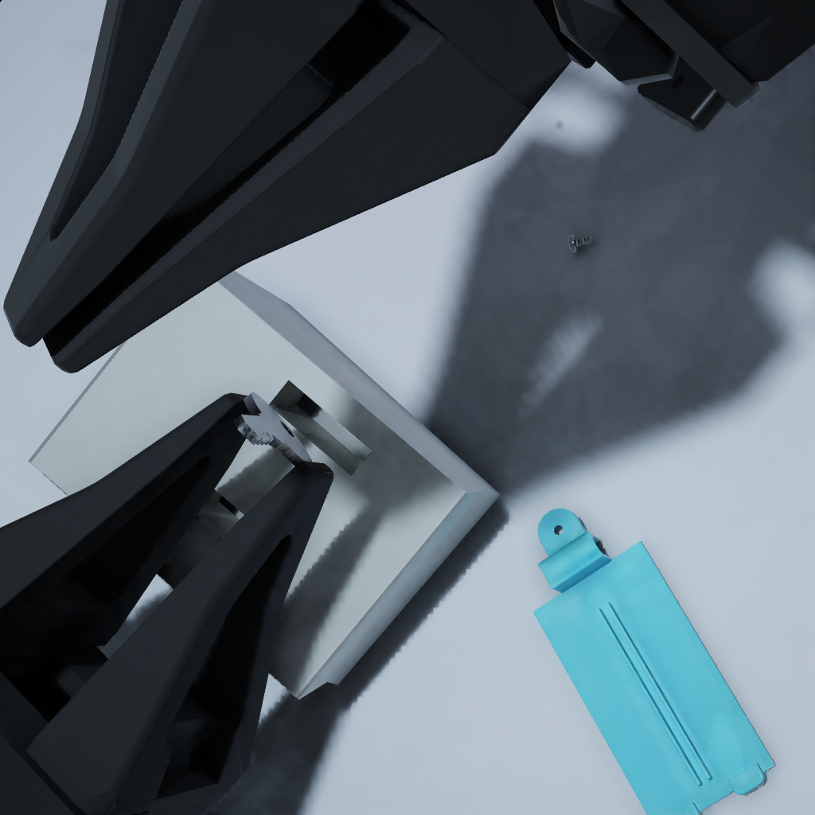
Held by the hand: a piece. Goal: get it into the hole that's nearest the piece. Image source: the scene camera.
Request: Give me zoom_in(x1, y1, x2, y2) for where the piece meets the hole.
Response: zoom_in(170, 310, 430, 570)
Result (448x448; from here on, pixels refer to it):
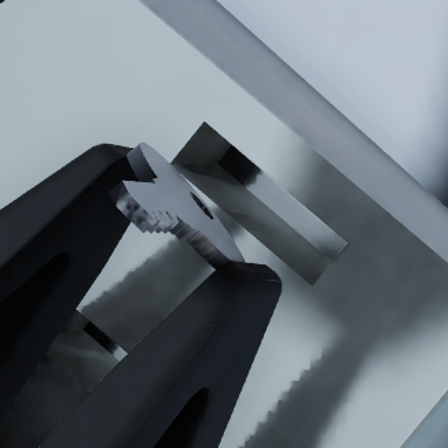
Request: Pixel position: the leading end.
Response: (202,212)
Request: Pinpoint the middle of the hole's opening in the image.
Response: (258,203)
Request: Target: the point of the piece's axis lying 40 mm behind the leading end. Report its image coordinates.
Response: (130,203)
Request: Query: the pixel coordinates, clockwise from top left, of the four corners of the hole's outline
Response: (204,120), (347,243), (312,286), (169,164)
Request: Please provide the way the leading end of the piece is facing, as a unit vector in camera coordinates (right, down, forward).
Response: [0.14, 0.04, 0.99]
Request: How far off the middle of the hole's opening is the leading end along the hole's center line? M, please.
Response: Hard to tell when looking along the axis: roughly 0.0150 to 0.0600 m. A look from the side would help.
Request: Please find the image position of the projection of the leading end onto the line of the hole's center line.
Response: (200,207)
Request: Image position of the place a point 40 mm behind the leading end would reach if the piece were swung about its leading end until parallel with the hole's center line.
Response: (111,219)
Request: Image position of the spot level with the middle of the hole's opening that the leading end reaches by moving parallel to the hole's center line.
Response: (260,207)
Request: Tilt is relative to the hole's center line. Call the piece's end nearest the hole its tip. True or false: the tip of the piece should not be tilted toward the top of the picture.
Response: False
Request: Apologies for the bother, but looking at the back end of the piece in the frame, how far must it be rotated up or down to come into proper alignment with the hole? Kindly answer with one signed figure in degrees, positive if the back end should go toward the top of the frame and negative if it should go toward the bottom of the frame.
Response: -2.4°
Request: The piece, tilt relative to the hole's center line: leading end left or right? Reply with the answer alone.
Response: left
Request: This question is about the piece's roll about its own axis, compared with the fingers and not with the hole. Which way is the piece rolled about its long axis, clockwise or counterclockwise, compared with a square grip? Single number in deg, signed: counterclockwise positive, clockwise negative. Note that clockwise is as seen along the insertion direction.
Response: -9.0
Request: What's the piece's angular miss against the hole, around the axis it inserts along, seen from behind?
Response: 10.8 degrees clockwise
